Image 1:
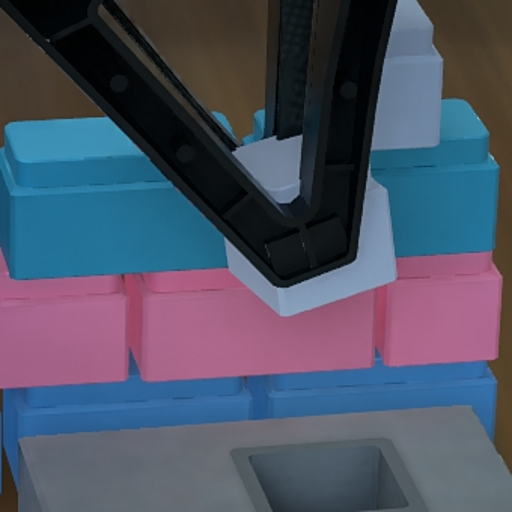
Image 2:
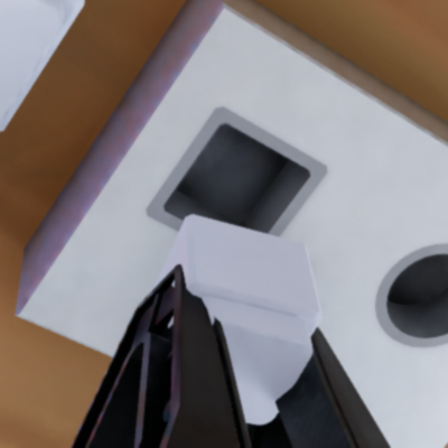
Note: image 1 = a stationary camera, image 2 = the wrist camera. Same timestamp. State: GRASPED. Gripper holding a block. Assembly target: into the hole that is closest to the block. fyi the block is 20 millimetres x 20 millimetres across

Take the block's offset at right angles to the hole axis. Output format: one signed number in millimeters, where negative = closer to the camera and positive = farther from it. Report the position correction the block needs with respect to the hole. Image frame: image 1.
-6.3

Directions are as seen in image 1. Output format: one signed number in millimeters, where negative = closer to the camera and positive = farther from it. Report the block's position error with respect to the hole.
6.3

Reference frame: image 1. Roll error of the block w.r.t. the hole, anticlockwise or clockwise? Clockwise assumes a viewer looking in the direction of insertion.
Anticlockwise

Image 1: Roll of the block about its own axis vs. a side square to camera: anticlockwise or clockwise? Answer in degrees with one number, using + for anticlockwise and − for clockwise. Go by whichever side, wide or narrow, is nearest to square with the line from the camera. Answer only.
23

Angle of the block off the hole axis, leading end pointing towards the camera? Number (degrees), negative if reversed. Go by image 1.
-3

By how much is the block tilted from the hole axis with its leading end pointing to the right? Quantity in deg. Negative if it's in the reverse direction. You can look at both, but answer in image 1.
8

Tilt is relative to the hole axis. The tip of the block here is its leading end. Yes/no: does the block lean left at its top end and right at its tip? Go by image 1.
yes

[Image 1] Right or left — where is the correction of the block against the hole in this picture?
Right
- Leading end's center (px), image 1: (312, 275)
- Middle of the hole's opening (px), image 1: (327, 480)
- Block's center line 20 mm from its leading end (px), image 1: (297, 159)
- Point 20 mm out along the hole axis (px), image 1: (332, 365)
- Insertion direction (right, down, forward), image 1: [-0.03, 0.91, 0.42]
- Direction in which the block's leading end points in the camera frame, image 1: [0.12, 0.88, 0.46]
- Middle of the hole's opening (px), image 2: (237, 190)
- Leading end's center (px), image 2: (225, 275)
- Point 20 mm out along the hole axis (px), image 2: (254, 244)
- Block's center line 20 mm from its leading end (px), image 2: (235, 372)
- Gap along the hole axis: 32.2 mm
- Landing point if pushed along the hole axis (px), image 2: (202, 182)
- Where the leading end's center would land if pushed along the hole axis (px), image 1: (306, 461)

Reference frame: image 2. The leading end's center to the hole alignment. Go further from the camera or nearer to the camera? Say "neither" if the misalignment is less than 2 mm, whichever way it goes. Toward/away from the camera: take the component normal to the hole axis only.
Further
